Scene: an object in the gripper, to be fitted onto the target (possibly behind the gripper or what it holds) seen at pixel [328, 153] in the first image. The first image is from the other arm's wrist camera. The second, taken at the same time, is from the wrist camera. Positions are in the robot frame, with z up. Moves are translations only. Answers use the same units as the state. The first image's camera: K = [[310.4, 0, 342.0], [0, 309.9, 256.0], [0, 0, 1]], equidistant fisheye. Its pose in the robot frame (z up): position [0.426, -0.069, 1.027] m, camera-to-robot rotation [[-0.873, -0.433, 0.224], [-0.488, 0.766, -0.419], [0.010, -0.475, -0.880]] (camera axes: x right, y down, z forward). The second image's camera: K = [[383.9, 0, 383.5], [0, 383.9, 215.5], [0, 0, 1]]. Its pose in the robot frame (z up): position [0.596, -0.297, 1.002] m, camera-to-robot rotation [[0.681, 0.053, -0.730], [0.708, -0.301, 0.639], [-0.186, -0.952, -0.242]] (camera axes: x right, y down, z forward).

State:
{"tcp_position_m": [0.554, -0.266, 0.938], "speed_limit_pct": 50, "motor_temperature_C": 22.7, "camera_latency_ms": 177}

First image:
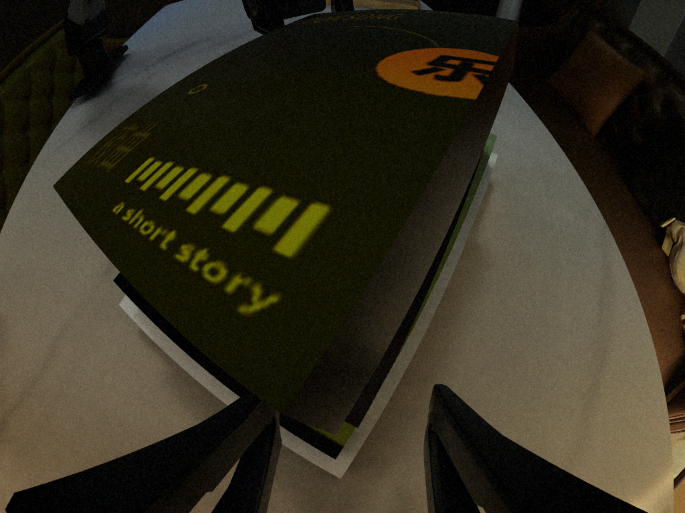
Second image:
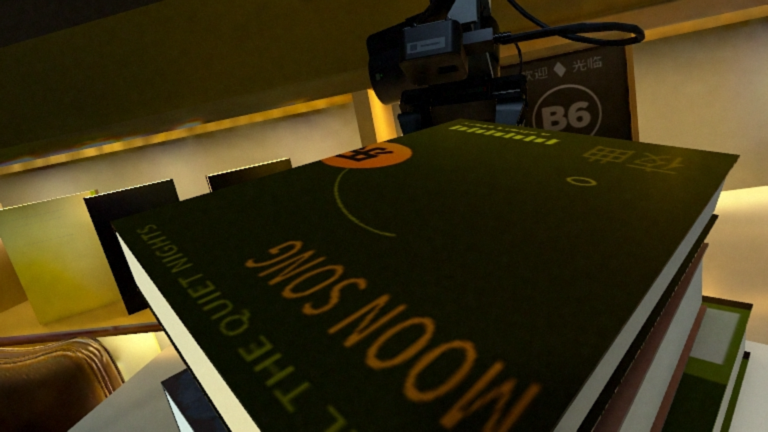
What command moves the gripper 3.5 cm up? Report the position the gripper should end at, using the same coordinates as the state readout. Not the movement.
[0.554, -0.266, 0.973]

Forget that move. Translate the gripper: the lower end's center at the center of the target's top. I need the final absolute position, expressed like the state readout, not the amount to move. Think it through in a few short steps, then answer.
Now at [0.554, -0.266, 0.938]
Move by [-0.002, -0.001, -0.027]
x: 0.554 - 0.002 = 0.552
y: -0.266 - 0.001 = -0.267
z: 0.938 - 0.027 = 0.911
=> [0.552, -0.267, 0.911]
